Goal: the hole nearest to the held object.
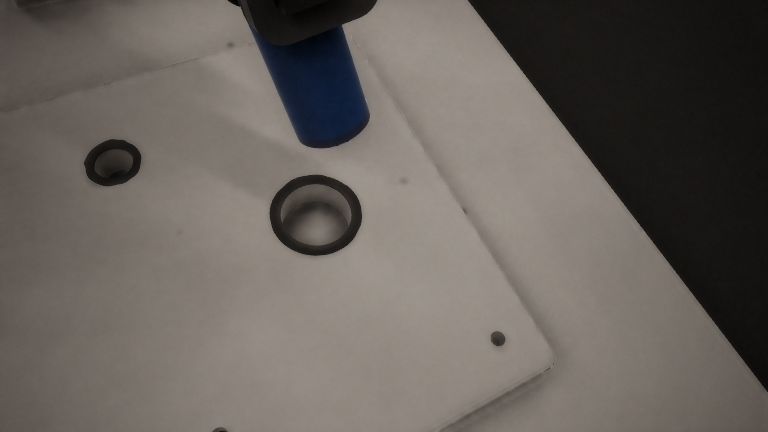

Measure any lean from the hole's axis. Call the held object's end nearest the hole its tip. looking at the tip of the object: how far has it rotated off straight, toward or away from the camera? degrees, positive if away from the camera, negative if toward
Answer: -19°

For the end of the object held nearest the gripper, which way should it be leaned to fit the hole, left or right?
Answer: right

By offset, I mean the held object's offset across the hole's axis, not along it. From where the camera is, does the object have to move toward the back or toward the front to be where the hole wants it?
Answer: front

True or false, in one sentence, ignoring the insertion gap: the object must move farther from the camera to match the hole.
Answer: False, it must not move farther from the camera.

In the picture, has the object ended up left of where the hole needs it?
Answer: No
